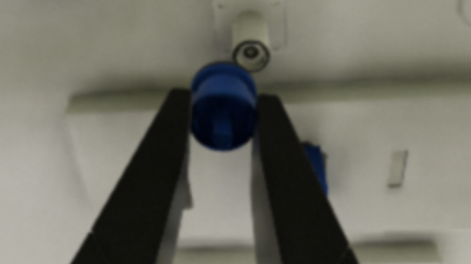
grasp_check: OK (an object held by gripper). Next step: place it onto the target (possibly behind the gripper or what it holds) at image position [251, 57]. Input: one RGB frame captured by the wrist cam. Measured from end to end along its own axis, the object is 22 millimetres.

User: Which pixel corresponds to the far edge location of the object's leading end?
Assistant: (223, 120)

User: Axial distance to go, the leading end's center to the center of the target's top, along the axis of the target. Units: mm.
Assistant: 6.8 mm

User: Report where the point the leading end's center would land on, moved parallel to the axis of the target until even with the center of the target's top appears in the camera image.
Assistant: (223, 74)

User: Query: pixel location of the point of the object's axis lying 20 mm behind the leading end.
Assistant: (222, 135)

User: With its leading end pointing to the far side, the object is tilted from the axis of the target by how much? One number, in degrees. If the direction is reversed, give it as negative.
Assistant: 10

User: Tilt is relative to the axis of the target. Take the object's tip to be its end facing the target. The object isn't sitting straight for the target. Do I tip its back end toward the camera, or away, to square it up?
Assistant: Away

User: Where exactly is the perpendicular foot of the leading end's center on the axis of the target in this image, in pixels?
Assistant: (251, 74)

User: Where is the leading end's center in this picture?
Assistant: (223, 91)

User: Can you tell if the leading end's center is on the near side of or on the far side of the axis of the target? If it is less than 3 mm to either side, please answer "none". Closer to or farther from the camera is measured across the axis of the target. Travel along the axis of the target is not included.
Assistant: far side

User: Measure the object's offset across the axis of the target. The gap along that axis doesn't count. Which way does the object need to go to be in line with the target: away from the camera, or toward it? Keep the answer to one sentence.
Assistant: It needs to go toward the camera.

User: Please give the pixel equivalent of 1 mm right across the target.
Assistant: 4.5

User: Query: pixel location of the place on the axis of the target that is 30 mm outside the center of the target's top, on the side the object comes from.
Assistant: (254, 144)

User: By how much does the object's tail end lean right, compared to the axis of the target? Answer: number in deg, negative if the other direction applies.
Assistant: 1

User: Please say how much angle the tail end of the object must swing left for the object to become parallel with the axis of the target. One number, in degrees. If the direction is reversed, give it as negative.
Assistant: 1
